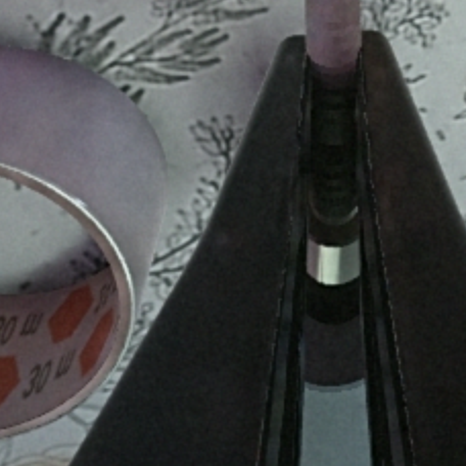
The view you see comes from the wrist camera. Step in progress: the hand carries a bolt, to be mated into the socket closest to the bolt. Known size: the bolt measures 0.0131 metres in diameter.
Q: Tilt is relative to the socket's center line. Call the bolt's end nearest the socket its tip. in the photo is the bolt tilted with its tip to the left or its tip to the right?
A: left
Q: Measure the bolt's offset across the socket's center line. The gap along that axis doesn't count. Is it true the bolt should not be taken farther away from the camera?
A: No
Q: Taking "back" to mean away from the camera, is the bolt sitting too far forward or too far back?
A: too far forward
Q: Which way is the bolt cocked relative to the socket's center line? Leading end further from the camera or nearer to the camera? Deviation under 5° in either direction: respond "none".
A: none
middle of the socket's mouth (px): [334, 265]
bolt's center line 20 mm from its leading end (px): [334, 135]
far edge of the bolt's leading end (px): [333, 193]
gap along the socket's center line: 14.5 mm
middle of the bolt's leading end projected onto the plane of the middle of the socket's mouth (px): [338, 304]
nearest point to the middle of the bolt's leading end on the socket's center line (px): [331, 200]
